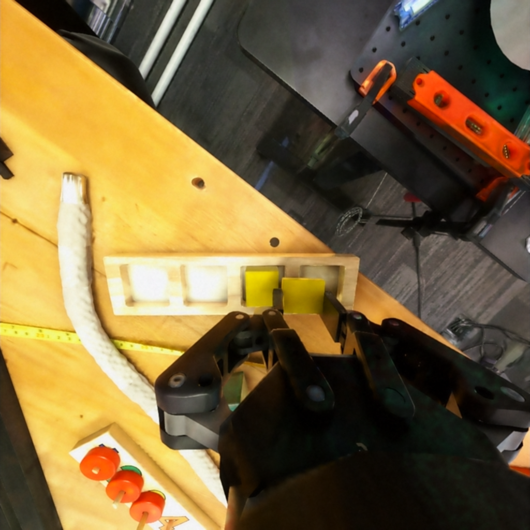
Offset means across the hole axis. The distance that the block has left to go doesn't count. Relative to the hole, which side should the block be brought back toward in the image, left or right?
Right

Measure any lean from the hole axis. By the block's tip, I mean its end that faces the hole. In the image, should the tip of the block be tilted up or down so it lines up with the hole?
up

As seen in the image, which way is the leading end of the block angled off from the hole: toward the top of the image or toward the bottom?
bottom
